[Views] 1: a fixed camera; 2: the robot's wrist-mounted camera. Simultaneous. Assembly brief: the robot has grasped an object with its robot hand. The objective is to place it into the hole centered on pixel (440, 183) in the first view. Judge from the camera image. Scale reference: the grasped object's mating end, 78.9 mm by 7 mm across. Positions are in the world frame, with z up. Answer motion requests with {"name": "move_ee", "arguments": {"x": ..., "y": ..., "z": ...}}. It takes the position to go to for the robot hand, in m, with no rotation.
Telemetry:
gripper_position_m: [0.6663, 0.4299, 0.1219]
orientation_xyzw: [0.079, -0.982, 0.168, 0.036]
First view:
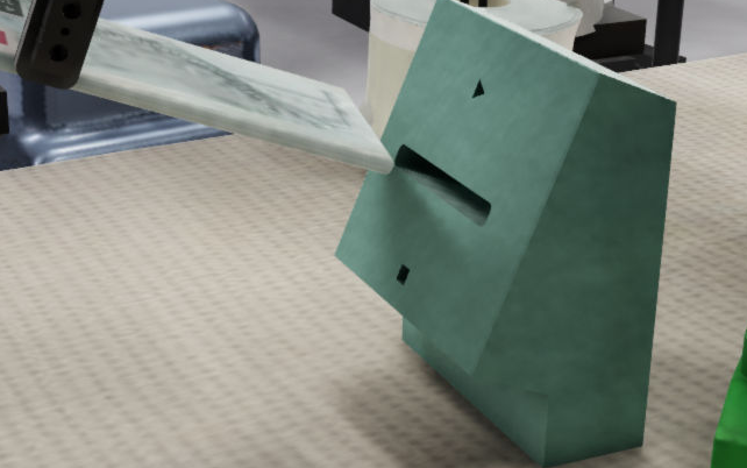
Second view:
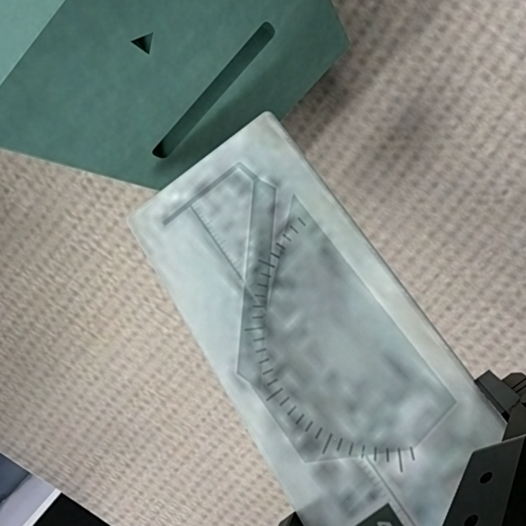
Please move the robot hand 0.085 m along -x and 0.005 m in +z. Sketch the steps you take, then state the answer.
Now at [0.6663, 0.4299, 0.1219]
Move by [-0.0850, 0.0000, 0.0050]
x: 0.6663 - 0.0850 = 0.5813
y: 0.4299 + 0.0000 = 0.4299
z: 0.1219 + 0.0050 = 0.1269
Answer: {"name": "move_ee", "arguments": {"x": 0.5813, "y": 0.4299, "z": 0.1269}}
